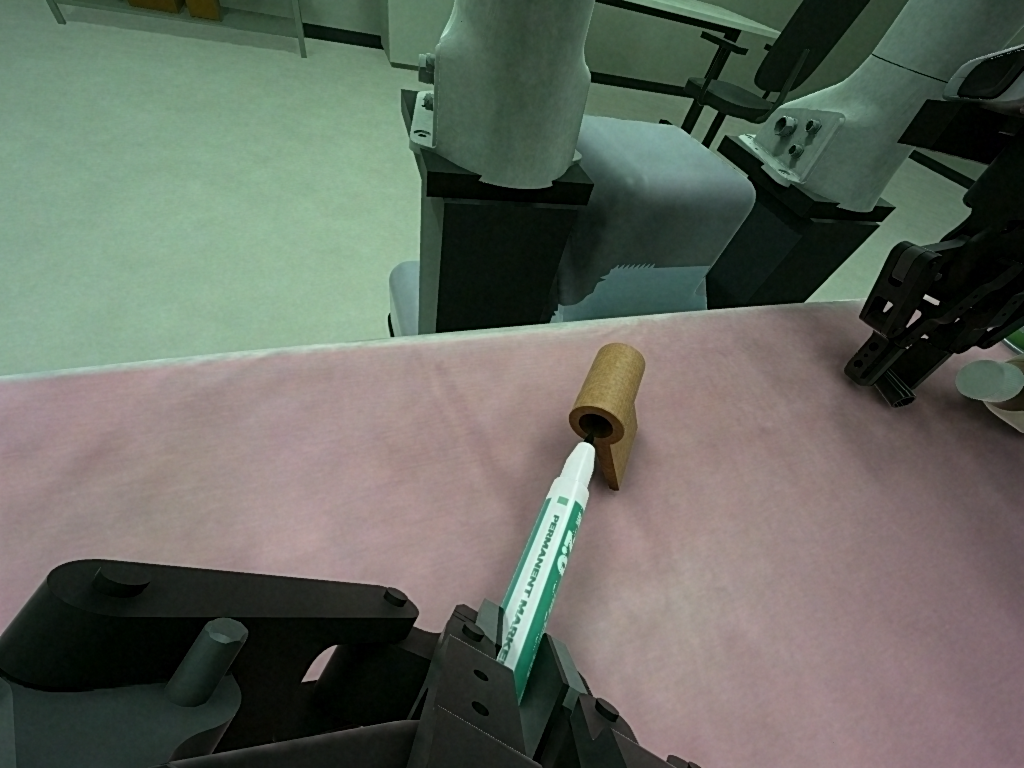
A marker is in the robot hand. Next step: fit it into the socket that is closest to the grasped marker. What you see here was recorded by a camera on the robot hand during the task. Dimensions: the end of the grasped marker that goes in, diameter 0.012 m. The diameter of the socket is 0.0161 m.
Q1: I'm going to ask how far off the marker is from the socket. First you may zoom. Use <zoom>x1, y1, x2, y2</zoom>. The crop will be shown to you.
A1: <zoom>540, 400, 670, 530</zoom>
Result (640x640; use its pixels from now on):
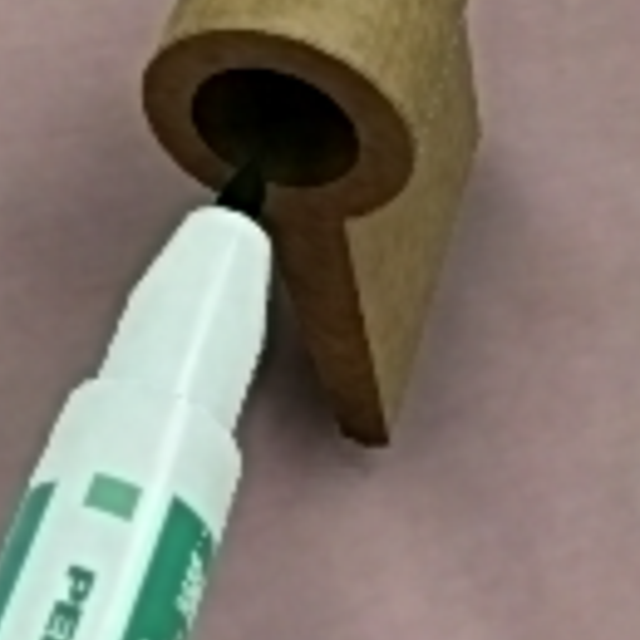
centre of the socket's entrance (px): (273, 129)
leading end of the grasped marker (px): (254, 164)
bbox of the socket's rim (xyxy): [190, 67, 359, 187]
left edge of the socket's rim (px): (192, 96)
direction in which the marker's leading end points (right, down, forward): [0.41, -0.65, 0.65]
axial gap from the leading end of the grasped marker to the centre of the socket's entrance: 2.4 mm
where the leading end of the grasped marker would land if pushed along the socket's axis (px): (262, 146)
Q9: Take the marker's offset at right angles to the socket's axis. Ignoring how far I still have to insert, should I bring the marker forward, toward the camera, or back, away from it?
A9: I should bring it forward.
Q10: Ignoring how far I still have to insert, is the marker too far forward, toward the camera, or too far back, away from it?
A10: It's too far back.
